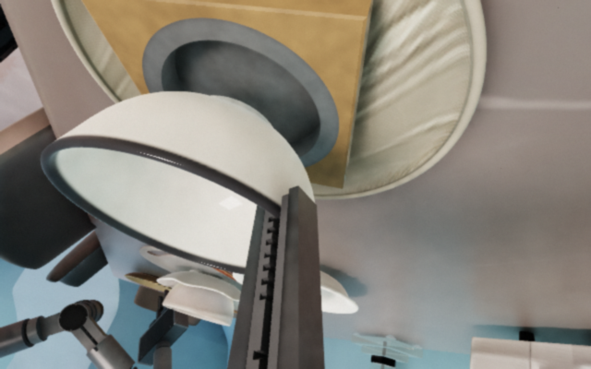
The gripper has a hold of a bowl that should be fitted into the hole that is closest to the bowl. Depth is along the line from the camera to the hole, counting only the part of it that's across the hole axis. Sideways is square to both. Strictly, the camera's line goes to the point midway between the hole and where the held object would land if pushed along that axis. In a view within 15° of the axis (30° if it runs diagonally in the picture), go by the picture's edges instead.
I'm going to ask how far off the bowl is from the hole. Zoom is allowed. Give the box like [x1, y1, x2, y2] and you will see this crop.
[150, 0, 470, 320]
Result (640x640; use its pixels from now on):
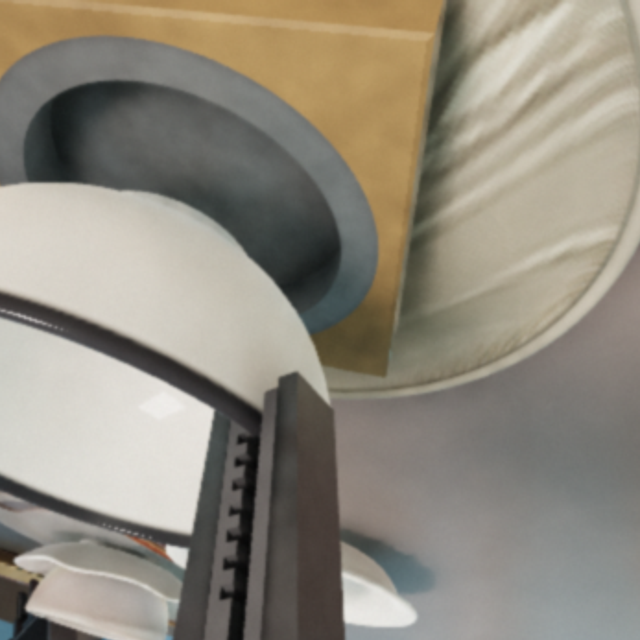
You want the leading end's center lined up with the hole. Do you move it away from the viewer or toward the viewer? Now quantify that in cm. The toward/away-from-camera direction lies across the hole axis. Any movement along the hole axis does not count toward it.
1.30 cm toward
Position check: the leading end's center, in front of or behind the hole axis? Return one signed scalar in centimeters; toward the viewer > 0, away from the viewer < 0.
-1.30
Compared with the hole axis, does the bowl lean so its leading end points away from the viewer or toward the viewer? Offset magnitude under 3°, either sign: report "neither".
neither
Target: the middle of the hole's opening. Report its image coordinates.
(182, 228)
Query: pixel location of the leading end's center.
(169, 259)
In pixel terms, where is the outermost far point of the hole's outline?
(148, 301)
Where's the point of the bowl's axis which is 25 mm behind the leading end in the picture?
(133, 335)
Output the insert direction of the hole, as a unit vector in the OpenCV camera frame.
[0.25, -0.84, 0.48]
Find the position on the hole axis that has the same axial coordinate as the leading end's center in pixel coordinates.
(180, 232)
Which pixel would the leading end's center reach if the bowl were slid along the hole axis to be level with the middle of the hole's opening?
(170, 255)
